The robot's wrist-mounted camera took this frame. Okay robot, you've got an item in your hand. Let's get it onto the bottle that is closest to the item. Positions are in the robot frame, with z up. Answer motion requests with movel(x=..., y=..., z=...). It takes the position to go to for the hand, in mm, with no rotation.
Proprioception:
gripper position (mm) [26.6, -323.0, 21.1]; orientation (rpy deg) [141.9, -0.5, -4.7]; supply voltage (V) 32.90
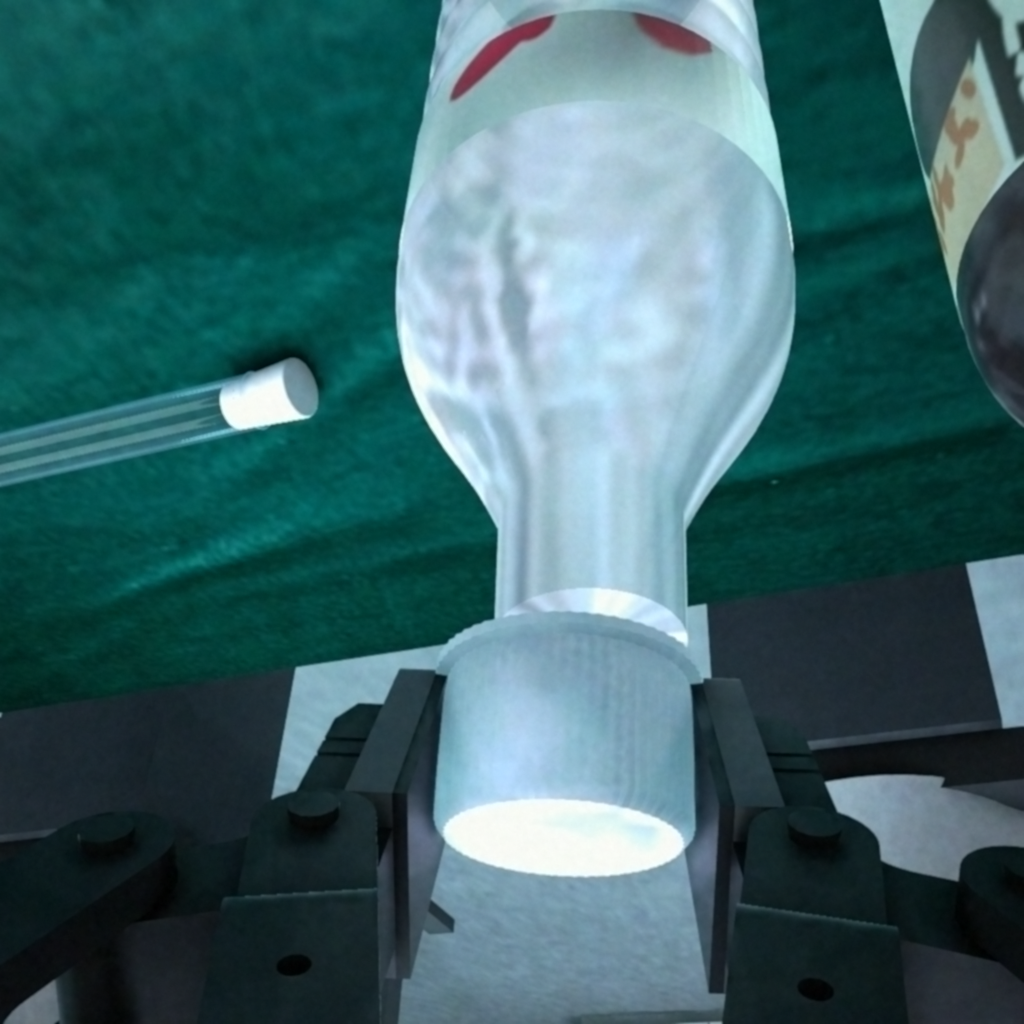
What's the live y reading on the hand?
-323.0 mm

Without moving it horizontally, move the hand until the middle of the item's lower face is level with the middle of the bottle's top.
movel(x=26.6, y=-323.0, z=15.4)
